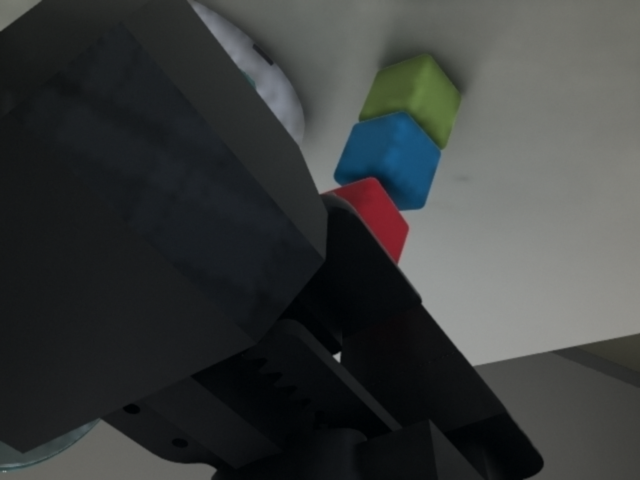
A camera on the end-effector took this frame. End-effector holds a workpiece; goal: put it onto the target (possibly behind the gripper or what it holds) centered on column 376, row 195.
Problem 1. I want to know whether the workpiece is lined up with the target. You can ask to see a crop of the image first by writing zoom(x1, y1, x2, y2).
zoom(270, 120, 460, 310)
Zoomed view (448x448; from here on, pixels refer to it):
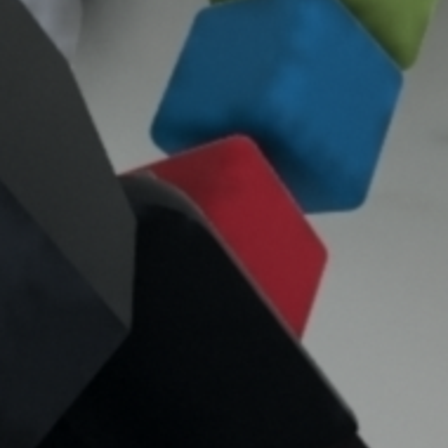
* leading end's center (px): (219, 211)
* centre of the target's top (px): (251, 178)
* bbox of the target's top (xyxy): [142, 121, 362, 225]
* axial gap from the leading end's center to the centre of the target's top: 9.4 mm
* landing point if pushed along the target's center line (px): (239, 156)
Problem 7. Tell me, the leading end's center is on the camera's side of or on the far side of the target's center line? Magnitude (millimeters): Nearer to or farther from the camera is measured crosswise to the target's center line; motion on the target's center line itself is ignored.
camera's side, 5.2 mm
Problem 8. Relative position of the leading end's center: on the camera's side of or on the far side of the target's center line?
camera's side
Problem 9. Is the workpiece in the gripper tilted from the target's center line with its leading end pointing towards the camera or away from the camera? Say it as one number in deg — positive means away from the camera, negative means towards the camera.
19
